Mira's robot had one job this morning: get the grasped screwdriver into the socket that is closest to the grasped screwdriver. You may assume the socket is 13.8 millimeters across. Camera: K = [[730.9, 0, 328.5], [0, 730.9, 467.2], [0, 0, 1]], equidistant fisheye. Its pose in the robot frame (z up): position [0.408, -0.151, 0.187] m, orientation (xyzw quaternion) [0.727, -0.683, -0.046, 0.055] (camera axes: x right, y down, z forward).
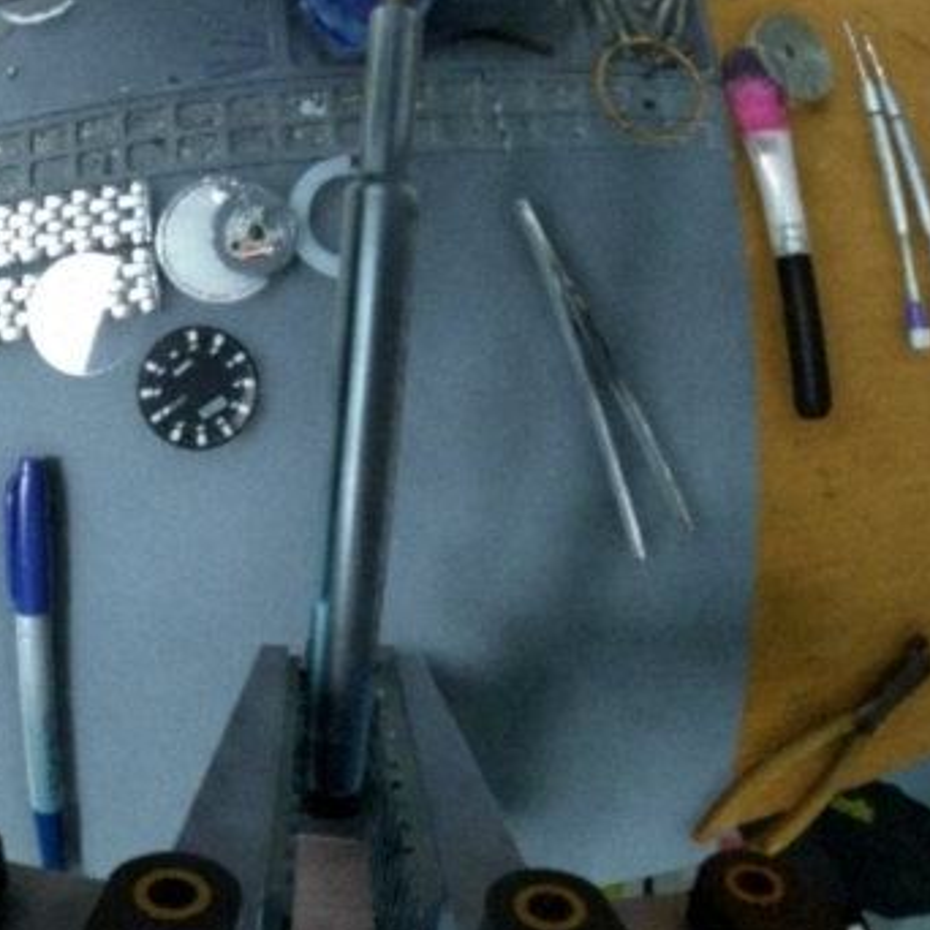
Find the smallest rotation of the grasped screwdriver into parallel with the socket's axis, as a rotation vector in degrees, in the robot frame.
[0, 2, 0]

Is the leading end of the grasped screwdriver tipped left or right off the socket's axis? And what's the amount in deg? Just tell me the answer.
0°

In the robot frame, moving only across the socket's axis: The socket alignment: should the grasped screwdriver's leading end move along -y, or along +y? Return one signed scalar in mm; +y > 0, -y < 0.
-0.2

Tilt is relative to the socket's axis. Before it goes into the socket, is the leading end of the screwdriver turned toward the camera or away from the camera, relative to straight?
away

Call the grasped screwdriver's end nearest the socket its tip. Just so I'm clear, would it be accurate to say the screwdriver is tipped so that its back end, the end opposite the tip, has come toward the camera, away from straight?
Yes
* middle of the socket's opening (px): [328, 797]
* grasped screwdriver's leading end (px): [329, 780]
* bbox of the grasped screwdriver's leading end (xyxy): [297, 763, 361, 798]
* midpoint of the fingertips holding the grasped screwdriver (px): [335, 721]
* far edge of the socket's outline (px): [330, 776]
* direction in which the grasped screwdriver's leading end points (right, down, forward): [-0.08, 0.98, 0.18]
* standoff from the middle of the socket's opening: 4.7 mm
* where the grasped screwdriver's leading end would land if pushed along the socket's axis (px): [327, 802]
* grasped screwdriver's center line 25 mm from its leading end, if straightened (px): [341, 647]
